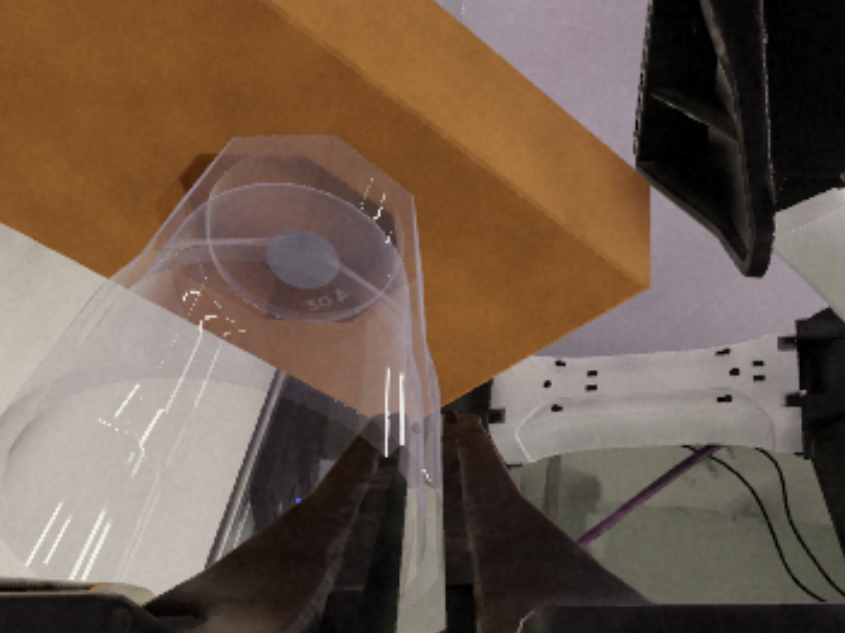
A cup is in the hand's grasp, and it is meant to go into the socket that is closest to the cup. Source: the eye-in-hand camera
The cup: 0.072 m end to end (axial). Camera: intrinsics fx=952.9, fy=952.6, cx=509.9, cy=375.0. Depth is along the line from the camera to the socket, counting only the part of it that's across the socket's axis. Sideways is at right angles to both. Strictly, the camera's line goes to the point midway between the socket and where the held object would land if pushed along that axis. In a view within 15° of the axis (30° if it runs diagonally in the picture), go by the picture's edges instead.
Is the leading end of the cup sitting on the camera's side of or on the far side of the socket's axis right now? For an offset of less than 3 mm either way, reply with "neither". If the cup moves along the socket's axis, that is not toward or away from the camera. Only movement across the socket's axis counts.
Camera's side

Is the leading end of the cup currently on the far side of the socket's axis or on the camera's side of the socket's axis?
Camera's side

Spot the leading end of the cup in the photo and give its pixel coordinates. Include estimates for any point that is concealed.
(305, 236)

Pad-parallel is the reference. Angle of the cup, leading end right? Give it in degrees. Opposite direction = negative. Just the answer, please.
2

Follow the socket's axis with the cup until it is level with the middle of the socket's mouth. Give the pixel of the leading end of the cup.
(313, 209)

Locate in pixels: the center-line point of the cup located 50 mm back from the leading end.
(253, 417)

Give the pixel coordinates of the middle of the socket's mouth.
(282, 246)

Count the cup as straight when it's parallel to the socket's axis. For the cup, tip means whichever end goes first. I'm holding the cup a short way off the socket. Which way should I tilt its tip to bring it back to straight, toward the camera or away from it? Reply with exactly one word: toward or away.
toward

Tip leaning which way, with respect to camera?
Away from the camera.
